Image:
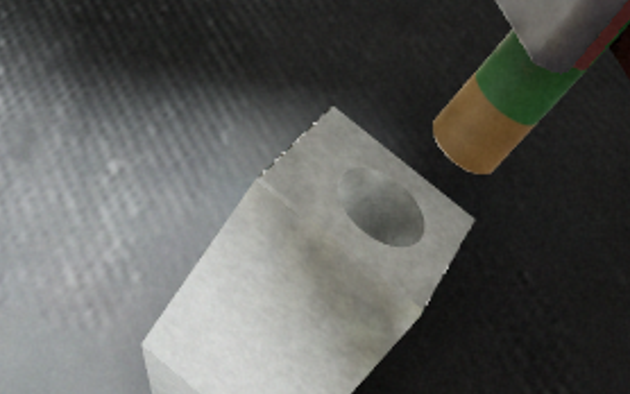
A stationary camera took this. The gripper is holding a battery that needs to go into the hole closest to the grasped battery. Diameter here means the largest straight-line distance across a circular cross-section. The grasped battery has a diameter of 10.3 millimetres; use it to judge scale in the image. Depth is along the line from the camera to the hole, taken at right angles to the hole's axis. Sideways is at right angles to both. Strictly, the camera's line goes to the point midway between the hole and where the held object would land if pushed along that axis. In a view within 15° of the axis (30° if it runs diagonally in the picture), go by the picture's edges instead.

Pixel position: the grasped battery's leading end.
[457, 152]
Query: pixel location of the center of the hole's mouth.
[381, 206]
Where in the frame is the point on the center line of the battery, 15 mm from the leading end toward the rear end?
[525, 75]
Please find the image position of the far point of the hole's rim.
[400, 184]
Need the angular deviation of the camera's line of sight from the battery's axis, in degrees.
61 degrees
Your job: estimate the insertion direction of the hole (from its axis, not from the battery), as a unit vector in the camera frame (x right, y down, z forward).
[-0.51, 0.72, 0.46]
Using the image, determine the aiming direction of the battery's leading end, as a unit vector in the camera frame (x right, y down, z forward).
[-0.56, 0.71, 0.43]
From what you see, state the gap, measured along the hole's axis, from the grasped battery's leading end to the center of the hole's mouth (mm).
14.6 mm
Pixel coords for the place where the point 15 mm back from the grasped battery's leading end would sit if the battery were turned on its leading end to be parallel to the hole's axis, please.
[521, 74]
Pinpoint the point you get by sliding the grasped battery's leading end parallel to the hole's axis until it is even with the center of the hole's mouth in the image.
[401, 220]
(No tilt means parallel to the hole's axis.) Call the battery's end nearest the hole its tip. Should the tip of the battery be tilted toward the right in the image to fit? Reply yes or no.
yes
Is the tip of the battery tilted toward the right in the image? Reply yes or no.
no
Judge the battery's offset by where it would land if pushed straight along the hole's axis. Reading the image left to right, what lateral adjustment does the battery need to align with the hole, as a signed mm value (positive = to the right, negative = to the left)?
-3.4 mm
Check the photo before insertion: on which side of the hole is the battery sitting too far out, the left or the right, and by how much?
The right, 3.4 mm
